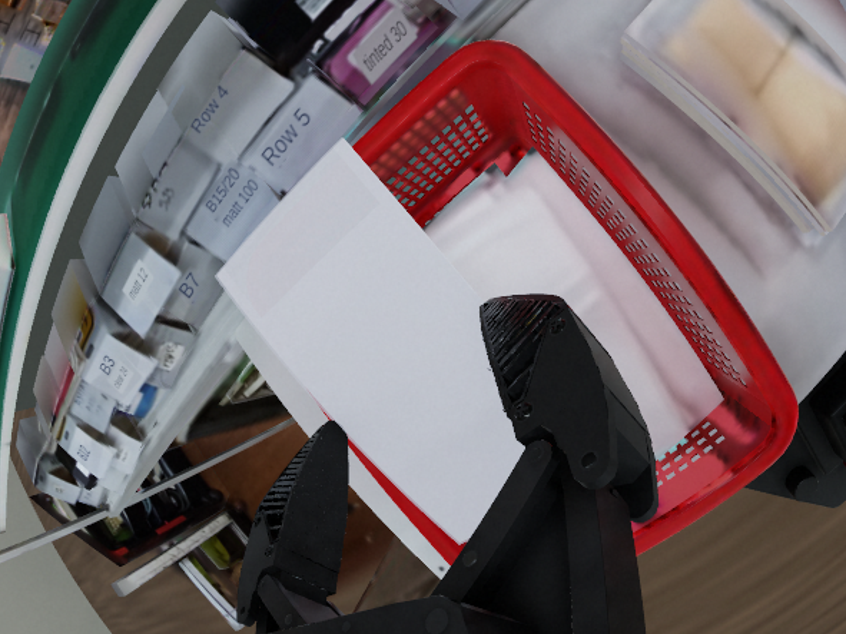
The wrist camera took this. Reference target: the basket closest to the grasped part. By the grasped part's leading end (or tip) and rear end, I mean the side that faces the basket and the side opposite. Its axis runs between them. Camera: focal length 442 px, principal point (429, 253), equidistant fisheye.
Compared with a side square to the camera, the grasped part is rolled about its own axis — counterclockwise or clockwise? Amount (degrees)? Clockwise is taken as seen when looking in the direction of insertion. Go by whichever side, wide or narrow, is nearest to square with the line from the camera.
clockwise, 20°

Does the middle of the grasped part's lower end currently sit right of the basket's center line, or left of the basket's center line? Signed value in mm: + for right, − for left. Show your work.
Leading end at (406, 372), basket at (508, 360)
Gap along the axis ≈ 18.8 mm
Pushed straight in, it lands at (422, 361)
Its miss has a component of 86.8 px left
Scale that way ≈ 2.22 px/mm
Offset = 86.8 / 2.22 = 39.1 mm
Final answer: -39.1

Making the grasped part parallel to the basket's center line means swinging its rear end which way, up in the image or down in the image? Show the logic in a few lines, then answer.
Leading end at (406, 372)
10 mm back along its center line: (400, 382)
If it were straight, that would be at (397, 378)
The difference has a component of 3.5 px down in the image
At about 2.42 px/mm, that's 3.5 / 2.42 = 1.4 mm
Its rear end leans asin(1.4 / 10) = 8° that way, so its leading end points up in the image
Final answer: up
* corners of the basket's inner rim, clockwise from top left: (257, 277), (488, 50), (789, 429), (506, 599)
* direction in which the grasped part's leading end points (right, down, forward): [0.19, -0.15, 0.97]
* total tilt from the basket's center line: 11°
